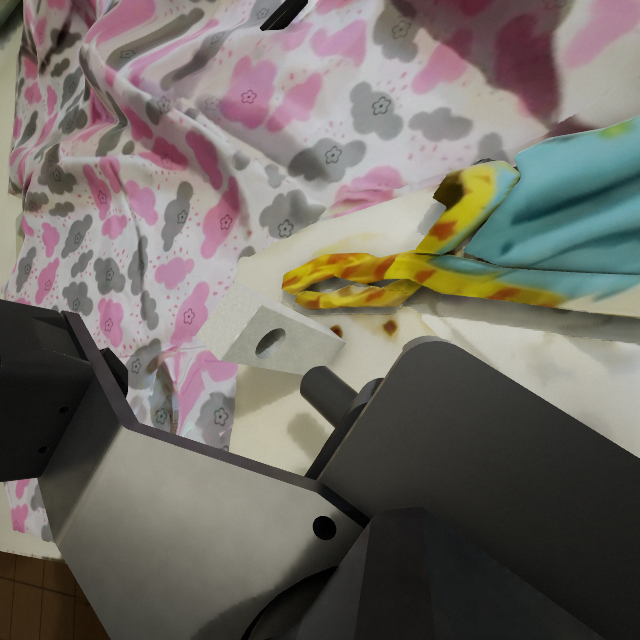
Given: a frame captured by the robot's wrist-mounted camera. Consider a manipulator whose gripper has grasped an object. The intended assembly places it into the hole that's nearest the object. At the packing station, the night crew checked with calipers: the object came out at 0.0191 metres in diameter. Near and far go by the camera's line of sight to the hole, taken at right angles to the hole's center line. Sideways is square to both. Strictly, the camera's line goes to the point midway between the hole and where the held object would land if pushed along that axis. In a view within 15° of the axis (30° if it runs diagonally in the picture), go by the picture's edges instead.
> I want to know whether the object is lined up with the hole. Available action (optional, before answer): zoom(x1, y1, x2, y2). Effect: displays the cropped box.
zoom(230, 270, 360, 400)
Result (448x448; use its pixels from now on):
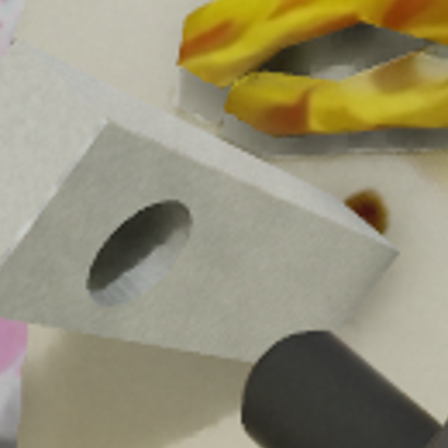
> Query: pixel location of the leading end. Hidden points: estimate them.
(278,372)
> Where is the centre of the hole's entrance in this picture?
(140,254)
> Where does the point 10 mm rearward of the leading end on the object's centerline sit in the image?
(325,414)
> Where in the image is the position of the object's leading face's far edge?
(298,390)
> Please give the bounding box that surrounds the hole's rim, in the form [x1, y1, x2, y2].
[87, 200, 191, 306]
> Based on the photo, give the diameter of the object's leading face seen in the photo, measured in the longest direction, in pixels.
114
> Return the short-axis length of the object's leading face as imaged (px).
55
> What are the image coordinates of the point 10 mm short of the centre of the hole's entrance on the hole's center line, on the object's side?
(181,293)
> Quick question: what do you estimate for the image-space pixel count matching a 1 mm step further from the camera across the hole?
3.3
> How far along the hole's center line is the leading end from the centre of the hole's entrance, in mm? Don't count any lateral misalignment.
30.7 mm
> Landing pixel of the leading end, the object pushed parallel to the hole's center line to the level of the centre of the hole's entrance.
(147,246)
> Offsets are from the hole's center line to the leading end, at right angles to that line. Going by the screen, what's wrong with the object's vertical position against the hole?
It's high
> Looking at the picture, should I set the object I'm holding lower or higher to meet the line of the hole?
lower
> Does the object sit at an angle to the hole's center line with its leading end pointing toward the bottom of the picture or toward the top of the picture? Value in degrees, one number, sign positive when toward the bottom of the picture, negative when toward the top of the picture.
1
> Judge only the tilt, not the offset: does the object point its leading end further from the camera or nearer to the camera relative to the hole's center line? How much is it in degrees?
7° further
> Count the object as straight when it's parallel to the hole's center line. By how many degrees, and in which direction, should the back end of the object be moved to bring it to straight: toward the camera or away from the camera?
7°, away from the camera
